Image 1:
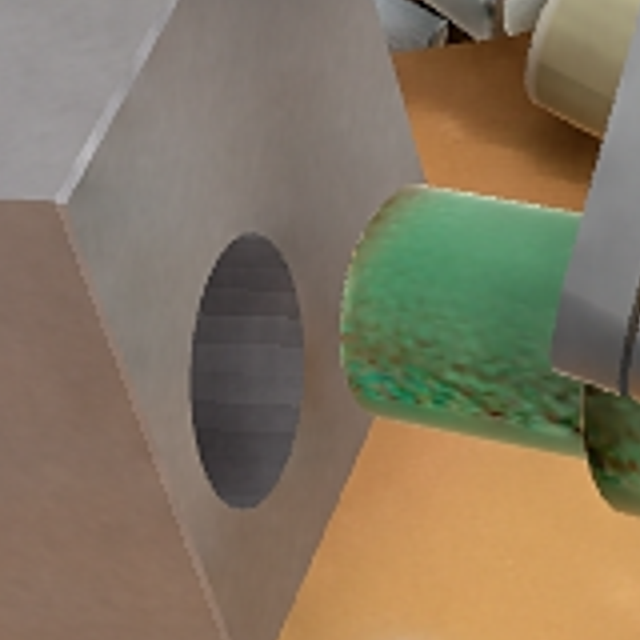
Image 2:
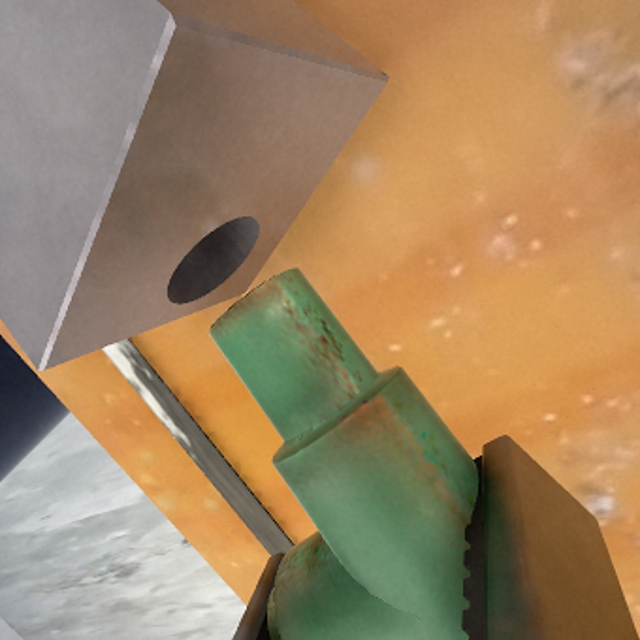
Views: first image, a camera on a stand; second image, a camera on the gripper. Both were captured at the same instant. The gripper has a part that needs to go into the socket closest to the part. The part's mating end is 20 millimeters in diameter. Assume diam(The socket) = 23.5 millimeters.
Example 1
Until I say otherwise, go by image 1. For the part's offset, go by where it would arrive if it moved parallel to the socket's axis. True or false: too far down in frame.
False

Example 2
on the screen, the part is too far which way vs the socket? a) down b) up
b
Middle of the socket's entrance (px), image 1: (249, 372)

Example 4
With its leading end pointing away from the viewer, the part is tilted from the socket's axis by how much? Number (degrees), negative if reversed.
6

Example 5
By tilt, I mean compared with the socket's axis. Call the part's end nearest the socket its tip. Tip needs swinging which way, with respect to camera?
Toward the camera.
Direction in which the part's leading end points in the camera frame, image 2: [-0.59, -0.79, 0.16]
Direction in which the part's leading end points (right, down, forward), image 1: [-0.93, -0.19, 0.32]
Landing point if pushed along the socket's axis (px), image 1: (250, 294)
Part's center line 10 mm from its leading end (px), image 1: (502, 320)
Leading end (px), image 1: (396, 301)
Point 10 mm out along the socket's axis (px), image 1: (359, 377)
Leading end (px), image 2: (253, 300)

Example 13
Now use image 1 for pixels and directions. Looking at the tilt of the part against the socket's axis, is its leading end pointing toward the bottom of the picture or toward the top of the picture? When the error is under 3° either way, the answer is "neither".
Up

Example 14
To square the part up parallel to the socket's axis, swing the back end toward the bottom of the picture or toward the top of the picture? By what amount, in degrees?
Up, 7°
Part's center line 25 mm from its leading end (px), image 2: (339, 415)
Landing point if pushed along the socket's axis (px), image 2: (207, 250)
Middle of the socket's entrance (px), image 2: (215, 262)
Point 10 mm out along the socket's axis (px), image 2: (247, 297)

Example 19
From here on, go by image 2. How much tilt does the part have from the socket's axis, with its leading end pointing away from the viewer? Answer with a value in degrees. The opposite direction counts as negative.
-6
